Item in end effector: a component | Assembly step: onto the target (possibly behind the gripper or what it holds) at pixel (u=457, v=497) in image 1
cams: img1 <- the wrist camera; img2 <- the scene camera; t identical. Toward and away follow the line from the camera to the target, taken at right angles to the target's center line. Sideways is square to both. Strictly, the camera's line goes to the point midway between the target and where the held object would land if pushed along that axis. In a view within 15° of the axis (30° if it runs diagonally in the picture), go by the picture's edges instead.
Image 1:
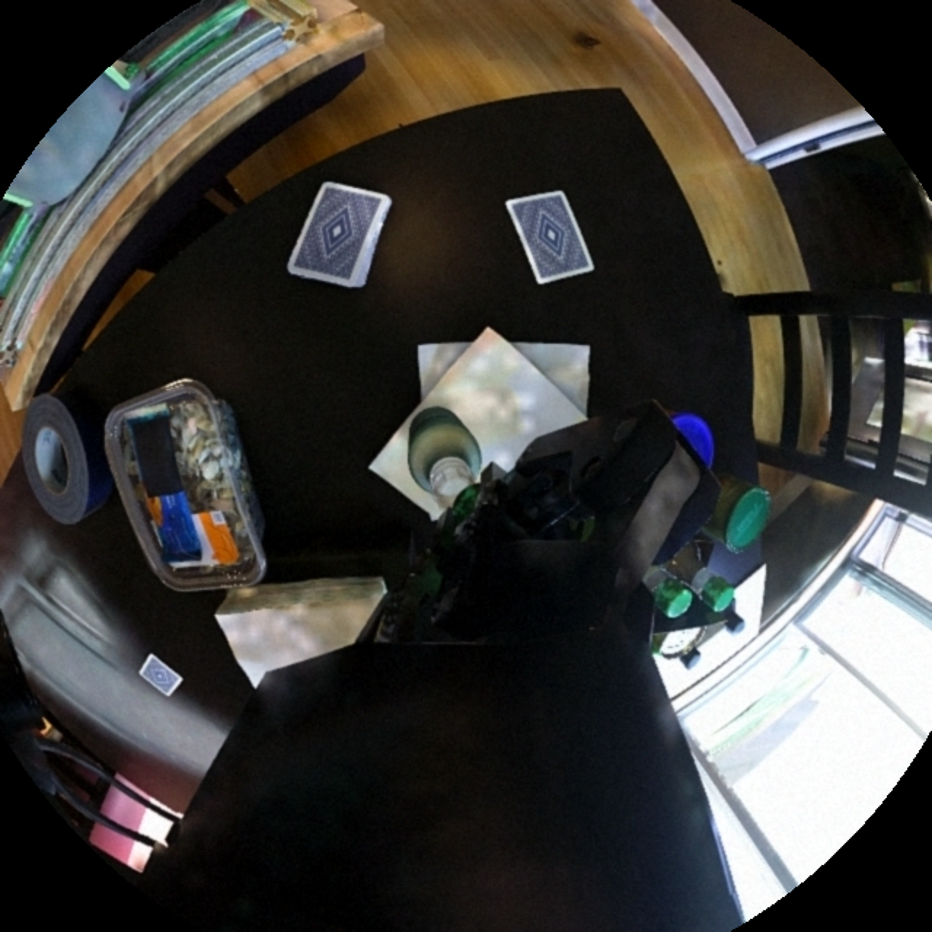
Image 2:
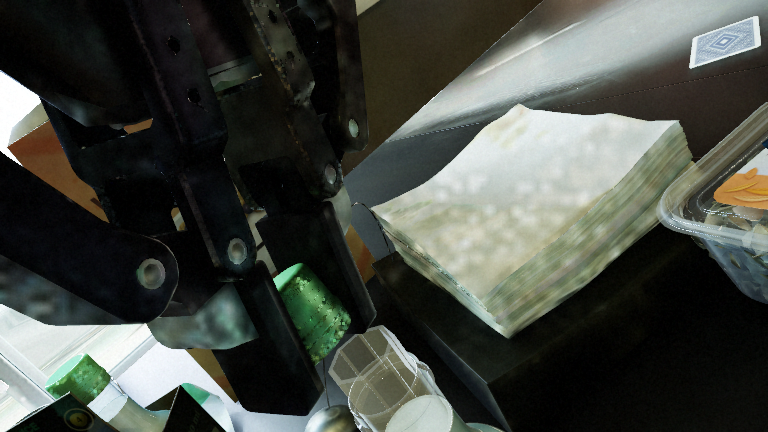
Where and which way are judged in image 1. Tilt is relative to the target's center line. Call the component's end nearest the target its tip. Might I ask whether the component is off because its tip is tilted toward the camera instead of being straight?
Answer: Yes
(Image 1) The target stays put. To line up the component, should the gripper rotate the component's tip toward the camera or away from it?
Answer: Rotate the tip 13° away from the camera.
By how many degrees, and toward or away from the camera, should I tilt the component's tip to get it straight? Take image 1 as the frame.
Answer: 13 degrees, away from the camera.
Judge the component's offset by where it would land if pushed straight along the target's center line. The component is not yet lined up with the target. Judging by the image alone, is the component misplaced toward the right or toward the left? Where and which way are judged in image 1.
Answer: Toward the right
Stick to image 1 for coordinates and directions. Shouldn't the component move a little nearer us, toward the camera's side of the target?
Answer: Yes
